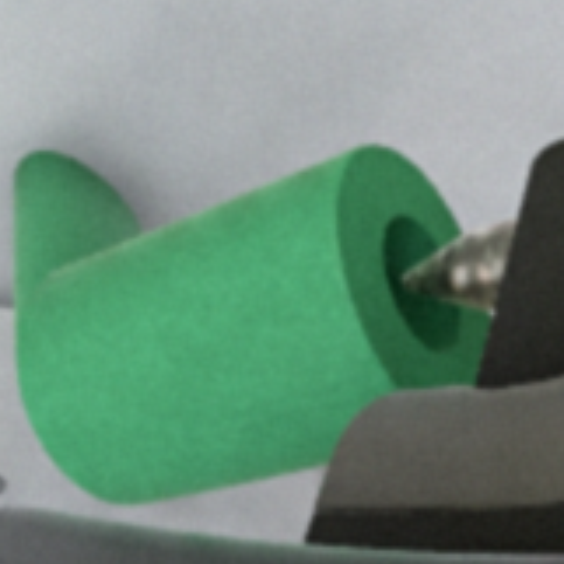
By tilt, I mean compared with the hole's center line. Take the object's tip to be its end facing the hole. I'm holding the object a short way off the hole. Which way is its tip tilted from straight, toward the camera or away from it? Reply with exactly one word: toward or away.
away

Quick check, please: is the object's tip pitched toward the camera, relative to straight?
No

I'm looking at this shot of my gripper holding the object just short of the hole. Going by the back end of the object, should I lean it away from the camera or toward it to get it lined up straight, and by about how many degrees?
Away from the camera, 7°

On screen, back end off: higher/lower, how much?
Lower, 8°

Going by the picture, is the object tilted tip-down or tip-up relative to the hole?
tip-up

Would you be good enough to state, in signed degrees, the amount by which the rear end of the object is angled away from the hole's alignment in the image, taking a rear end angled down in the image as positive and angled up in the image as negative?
+8°

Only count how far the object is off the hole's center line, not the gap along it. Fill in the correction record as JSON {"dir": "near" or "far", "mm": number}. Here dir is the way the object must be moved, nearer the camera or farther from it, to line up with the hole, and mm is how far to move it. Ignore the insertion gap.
{"dir": "far", "mm": 9}

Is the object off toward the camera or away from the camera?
toward the camera

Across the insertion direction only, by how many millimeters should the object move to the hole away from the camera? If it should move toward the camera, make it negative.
+9 mm
